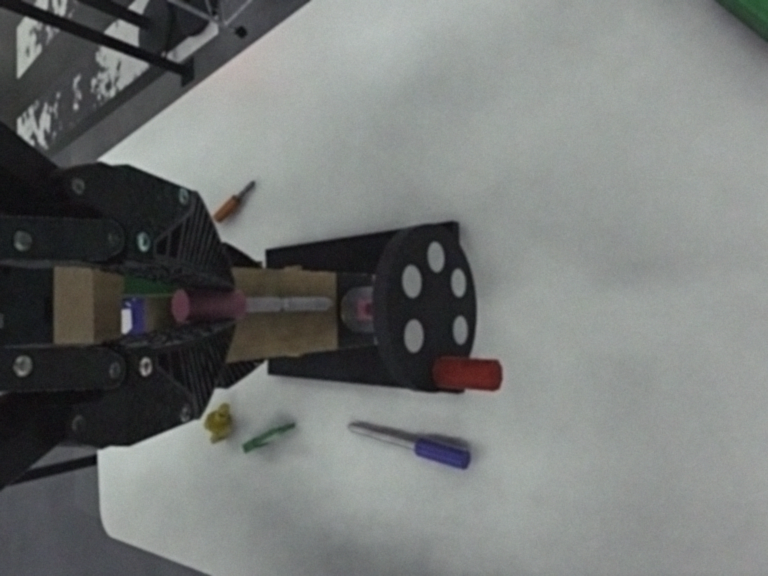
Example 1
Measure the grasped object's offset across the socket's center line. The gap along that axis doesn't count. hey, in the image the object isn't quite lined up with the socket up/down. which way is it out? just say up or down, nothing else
up
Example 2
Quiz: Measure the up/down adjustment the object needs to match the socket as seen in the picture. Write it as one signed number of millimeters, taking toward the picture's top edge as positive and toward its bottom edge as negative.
-3.8 mm
